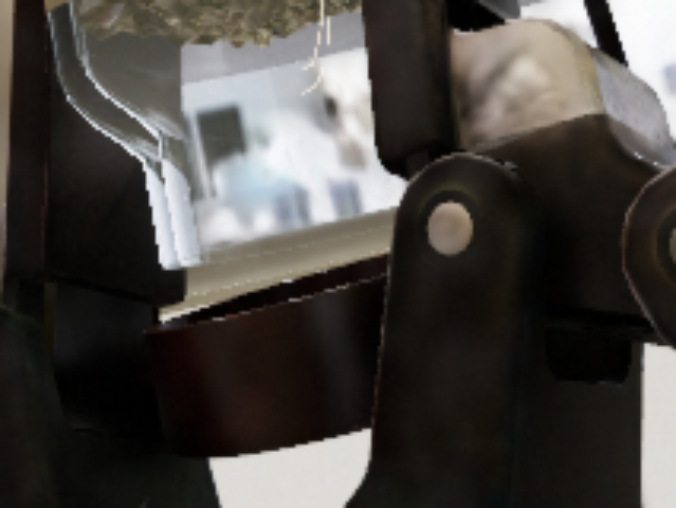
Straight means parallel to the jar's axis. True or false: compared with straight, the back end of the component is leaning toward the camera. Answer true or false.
false

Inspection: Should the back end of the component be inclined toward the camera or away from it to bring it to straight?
The back end should be inclined 4° toward the camera.

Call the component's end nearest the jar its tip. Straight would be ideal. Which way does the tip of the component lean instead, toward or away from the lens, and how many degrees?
Toward the lens, 4°

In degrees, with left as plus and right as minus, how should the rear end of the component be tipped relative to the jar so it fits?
+3°
